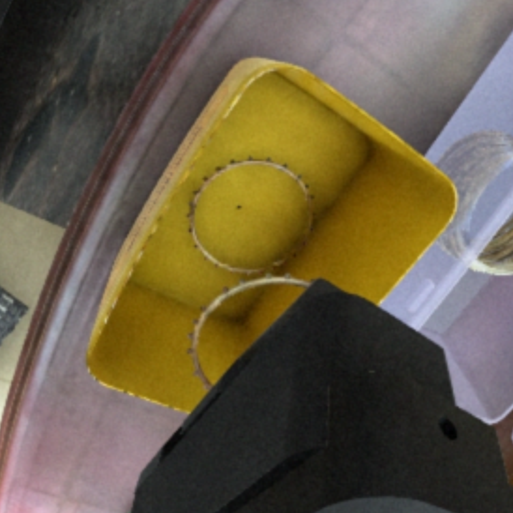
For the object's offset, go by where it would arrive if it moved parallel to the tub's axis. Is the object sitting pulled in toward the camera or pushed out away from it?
Pushed out away from the camera, 18.0 mm.

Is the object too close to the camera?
No.

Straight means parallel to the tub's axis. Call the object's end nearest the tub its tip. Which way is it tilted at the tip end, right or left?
right

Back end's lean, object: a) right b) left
b

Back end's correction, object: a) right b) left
a

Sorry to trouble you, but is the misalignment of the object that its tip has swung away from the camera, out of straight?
Yes
